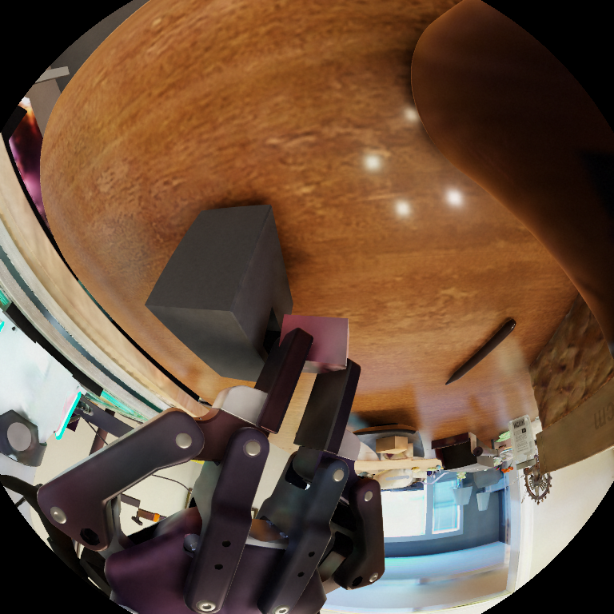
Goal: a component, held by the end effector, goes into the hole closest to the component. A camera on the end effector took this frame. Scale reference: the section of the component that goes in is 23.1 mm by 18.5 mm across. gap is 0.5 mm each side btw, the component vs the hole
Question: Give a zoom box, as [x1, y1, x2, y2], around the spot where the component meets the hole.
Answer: [220, 240, 370, 390]
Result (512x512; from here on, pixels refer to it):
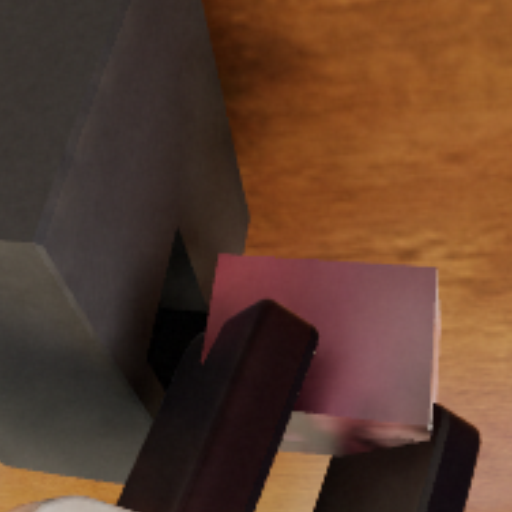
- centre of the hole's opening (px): (181, 332)
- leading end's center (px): (226, 357)
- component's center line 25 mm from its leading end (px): (425, 370)
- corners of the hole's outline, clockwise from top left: (177, 224), (208, 312), (186, 429), (146, 358)
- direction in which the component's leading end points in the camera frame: [-0.99, -0.04, 0.16]
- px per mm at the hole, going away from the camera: 1.9
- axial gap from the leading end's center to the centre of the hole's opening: 8.3 mm
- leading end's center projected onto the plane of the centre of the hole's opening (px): (163, 352)
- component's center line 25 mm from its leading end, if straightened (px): (425, 371)
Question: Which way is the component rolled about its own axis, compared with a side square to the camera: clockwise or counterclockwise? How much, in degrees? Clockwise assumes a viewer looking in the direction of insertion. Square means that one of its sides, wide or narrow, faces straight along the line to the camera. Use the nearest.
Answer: clockwise, 19°
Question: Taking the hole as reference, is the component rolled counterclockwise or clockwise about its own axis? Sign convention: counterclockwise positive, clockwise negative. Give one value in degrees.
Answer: 6
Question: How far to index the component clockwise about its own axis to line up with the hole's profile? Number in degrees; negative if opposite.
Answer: 6
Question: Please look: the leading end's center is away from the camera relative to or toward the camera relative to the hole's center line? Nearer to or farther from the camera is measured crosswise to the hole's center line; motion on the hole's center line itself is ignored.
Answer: toward
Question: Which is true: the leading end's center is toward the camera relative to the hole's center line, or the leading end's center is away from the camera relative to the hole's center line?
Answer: toward
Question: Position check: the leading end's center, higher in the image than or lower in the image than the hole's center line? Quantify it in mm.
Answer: lower, 2.8 mm
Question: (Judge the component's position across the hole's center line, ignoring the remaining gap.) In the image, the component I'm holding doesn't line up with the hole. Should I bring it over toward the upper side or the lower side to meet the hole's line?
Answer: upper
